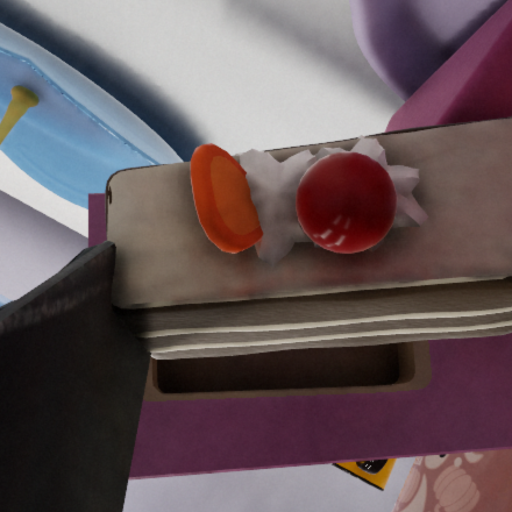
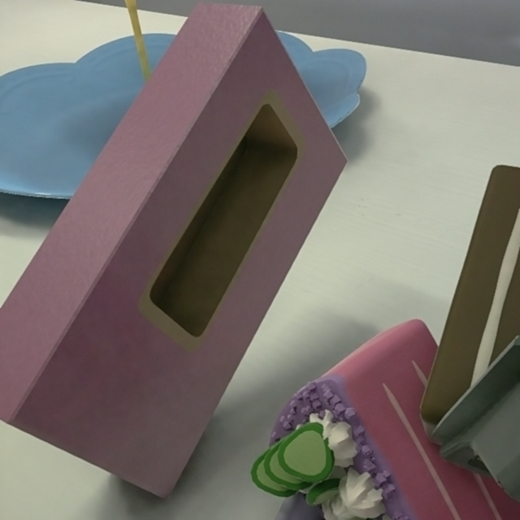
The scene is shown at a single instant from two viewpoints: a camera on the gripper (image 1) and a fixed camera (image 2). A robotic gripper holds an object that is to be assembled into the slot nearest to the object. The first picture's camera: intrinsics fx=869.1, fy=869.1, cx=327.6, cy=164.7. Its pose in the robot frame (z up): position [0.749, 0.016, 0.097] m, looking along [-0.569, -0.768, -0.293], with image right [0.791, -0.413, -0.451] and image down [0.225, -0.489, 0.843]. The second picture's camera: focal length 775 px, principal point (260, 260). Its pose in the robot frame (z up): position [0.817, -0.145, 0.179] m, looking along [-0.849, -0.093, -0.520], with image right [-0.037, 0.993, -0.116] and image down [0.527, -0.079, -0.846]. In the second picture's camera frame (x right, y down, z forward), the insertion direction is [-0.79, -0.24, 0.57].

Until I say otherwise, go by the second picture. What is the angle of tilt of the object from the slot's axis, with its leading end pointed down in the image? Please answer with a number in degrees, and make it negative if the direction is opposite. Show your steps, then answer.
Leading end at (458, 299)
10 mm back along its center line: (500, 309)
If it were straight, that would be at (498, 311)
The difference has a component of 2.0 px up in the image
At about 4.3 px/mm, that's 2.0 / 4.3 = 0.5 mm
Its rear end leans asin(0.5 / 10) = 3° that way, so its leading end points down in the image
So: 3
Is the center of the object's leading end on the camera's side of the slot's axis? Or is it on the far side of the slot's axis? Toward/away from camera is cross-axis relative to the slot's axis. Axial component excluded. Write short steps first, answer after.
Leading end at (458, 299), slot at (230, 218)
Gap along the axis ≈ 70.4 mm
Pushed straight in, it lands at (232, 233)
Its miss has a component of 6.1 px away from the camera
Scale that way ≈ 2.11 px/mm
Offset = 6.1 / 2.11 = 2.9 mm
So: Far side
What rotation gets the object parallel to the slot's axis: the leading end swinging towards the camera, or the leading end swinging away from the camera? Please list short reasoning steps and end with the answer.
If it were straight, the object would be seen about 70° from end-on
It's seen about 80° from end-on
Its rear end leans 80 - 70 = 10° away from the camera, so its leading end points towards the camera
So: Away
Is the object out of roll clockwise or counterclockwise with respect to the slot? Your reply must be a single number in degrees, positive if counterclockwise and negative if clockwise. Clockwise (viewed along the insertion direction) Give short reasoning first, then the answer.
Across its leading end, its midline runs from (417, 427) to (494, 185)
Matched to the slot, that would run from (417, 426) to (495, 186)
So it's rolled about 1° counterclockwise
So: 1
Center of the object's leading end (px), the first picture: (326, 280)
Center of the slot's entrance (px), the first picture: (284, 334)
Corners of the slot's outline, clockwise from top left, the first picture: (150, 284), (406, 271), (416, 382), (152, 401)
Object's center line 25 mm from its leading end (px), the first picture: (327, 235)
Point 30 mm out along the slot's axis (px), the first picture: (294, 324)
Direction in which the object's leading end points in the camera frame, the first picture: [-0.01, 0.40, 0.92]
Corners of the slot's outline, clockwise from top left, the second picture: (264, 94), (302, 154), (198, 341), (145, 297)
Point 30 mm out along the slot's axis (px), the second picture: (317, 243)
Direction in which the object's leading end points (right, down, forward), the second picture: [-0.88, -0.22, 0.42]
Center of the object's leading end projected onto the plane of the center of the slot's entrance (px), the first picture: (293, 317)
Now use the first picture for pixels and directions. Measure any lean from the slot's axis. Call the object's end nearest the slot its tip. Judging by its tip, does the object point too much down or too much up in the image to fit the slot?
down
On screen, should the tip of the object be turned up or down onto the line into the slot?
up
